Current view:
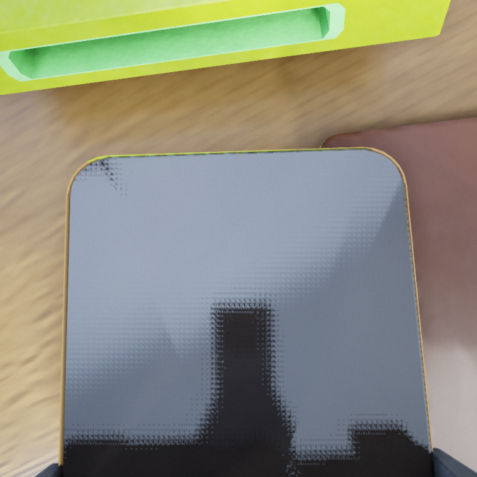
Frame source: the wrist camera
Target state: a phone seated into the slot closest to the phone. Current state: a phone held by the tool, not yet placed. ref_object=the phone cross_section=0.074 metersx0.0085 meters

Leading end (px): (235, 155)
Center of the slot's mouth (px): (167, 45)
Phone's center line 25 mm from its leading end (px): (239, 265)
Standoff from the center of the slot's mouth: 26.1 mm
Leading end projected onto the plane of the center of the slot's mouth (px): (230, 65)
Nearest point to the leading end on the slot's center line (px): (166, 139)
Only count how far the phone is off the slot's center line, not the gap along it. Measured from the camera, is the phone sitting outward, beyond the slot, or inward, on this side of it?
Outward
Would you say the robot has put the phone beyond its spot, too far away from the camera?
Yes
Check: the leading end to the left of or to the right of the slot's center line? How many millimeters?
14.9 mm right
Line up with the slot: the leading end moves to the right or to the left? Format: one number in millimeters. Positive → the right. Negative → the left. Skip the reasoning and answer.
-14.9
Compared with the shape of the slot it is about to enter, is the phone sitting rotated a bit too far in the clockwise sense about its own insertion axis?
Yes
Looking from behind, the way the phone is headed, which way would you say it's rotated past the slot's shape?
Clockwise.
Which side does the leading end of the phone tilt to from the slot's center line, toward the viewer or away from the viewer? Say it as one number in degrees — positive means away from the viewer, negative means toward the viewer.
-13
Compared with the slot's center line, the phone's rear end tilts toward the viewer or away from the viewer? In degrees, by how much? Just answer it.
13° away
